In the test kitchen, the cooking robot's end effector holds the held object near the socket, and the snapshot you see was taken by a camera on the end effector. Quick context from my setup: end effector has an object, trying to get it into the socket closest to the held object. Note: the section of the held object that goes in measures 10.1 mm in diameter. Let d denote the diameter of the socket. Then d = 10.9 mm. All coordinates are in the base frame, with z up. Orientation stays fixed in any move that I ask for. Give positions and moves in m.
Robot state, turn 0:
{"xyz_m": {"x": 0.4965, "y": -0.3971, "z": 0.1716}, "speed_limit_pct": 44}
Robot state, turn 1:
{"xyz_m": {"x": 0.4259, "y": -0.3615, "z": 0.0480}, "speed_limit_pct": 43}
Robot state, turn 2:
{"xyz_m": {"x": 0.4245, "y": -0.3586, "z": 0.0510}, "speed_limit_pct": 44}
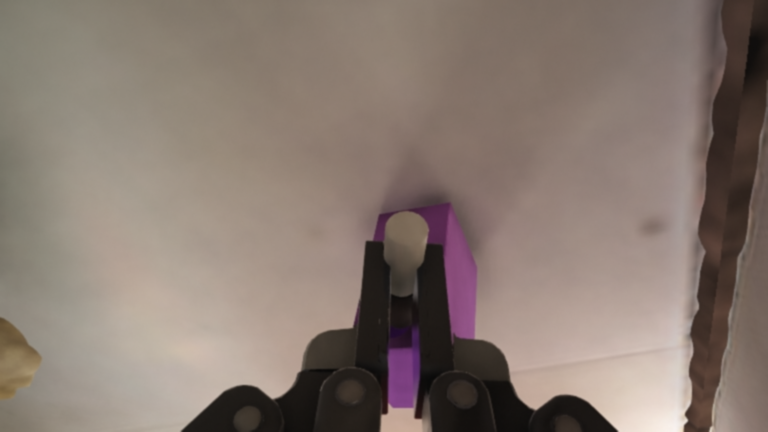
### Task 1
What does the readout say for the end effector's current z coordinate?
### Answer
0.0510
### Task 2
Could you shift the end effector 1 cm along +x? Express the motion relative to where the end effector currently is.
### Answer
{"x": 0.0100, "y": 0.0000, "z": 0.0000}
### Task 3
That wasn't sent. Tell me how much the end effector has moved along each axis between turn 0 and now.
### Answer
{"x": -0.0720, "y": 0.0385, "z": -0.1206}
